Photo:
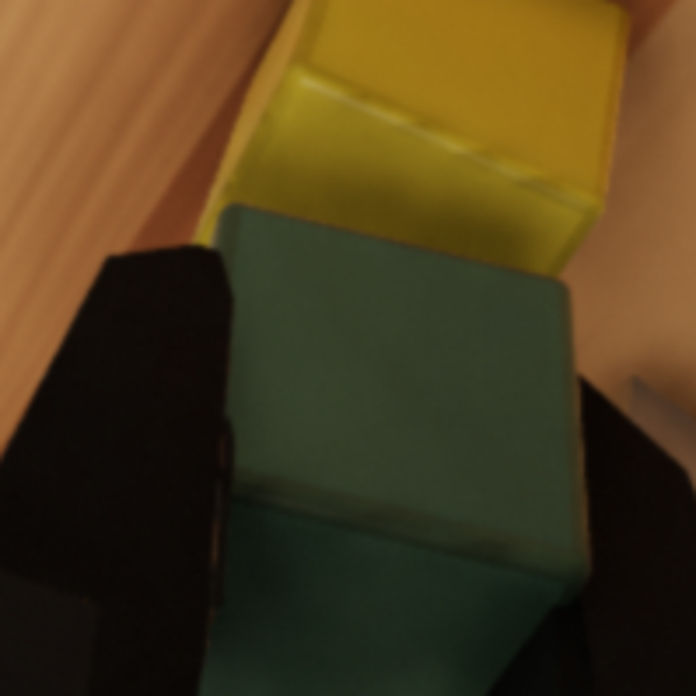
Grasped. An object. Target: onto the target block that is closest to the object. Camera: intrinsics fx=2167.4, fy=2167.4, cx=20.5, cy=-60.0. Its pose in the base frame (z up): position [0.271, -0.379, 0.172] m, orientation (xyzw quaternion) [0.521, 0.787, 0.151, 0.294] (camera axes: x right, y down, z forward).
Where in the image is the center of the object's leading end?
[354, 355]

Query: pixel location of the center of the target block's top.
[381, 248]

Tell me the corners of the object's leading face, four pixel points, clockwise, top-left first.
[223, 189], [577, 273], [475, 507], [153, 429]

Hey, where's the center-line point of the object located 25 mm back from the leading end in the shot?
[339, 603]

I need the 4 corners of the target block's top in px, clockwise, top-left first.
[288, 64], [610, 210], [467, 416], [175, 281]

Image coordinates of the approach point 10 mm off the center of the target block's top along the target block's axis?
[360, 327]

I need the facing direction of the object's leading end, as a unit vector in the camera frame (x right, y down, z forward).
[0.17, -0.56, 0.81]

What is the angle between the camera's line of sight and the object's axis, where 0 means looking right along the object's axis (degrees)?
45°

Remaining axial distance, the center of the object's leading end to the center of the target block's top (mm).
13.6 mm

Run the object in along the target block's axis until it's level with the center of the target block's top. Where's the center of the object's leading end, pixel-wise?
[383, 246]

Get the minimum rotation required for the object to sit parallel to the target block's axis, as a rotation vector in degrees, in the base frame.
[8, 3, 0]

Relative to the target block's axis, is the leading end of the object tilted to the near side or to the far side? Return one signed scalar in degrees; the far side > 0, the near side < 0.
1

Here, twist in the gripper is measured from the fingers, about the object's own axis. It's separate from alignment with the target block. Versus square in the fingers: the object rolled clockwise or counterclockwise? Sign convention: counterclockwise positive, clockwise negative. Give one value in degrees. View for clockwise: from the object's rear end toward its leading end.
8

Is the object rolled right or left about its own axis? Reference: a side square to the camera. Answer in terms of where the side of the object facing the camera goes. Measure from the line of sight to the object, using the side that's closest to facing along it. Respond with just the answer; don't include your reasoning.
right

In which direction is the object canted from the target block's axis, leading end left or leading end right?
left

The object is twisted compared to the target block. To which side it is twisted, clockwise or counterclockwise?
Counterclockwise

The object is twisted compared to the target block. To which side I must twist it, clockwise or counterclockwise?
Clockwise

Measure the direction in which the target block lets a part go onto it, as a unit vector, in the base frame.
[0.00, 0.00, -1.00]

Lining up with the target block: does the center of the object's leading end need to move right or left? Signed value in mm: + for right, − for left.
-0.1

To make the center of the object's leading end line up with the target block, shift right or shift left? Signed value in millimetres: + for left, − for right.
0.1

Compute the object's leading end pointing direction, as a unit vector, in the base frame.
[0.05, -0.13, -0.99]
